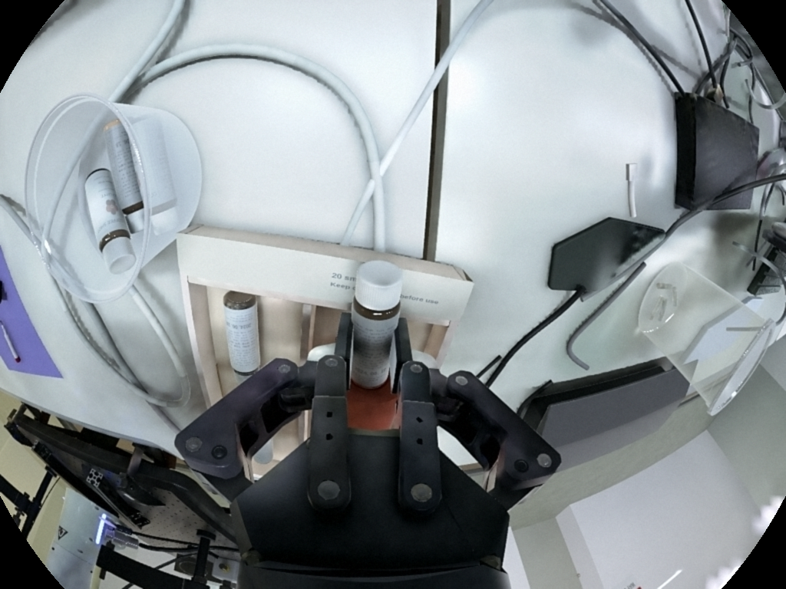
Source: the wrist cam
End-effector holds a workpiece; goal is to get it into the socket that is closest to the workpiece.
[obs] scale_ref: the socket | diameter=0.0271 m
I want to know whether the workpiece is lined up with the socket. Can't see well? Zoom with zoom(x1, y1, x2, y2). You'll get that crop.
zoom(250, 250, 450, 450)
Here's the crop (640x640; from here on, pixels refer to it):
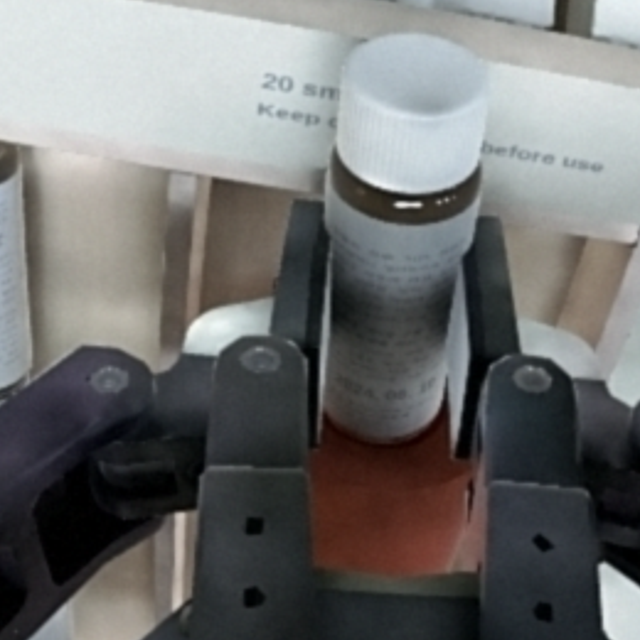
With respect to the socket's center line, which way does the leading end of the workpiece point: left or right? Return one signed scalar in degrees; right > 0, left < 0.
+4
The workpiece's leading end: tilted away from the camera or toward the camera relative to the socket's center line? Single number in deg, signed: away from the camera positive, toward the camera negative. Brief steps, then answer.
Leading end at [379, 397]
50 mm back along its center line: [400, 213]
If it were straight, that would be at [429, 182]
The difference has a component of 31.1 px toward the camera
At about 3.18 px/mm, that's 31.1 / 3.18 = 9.8 mm
Its rear end leans asin(9.8 / 50) = 11° that way, so its leading end points away from the camera
Answer: +11
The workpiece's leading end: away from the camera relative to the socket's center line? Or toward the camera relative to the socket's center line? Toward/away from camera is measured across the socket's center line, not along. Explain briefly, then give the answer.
Leading end at [379, 397], socket at [378, 398]
Gap along the axis ≈ 2.5 mm
Pushed straight in, it lands at [377, 406]
Its miss has a component of 7.9 px toward the camera
Scale that way ≈ 3.43 px/mm
Offset = 7.9 / 3.43 = 2.3 mm
Answer: toward
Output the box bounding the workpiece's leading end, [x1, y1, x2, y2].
[319, 351, 439, 447]
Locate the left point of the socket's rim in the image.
[311, 383]
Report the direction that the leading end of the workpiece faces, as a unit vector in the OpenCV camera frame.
[-0.12, 0.77, 0.63]
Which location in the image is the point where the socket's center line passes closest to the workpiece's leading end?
[380, 389]
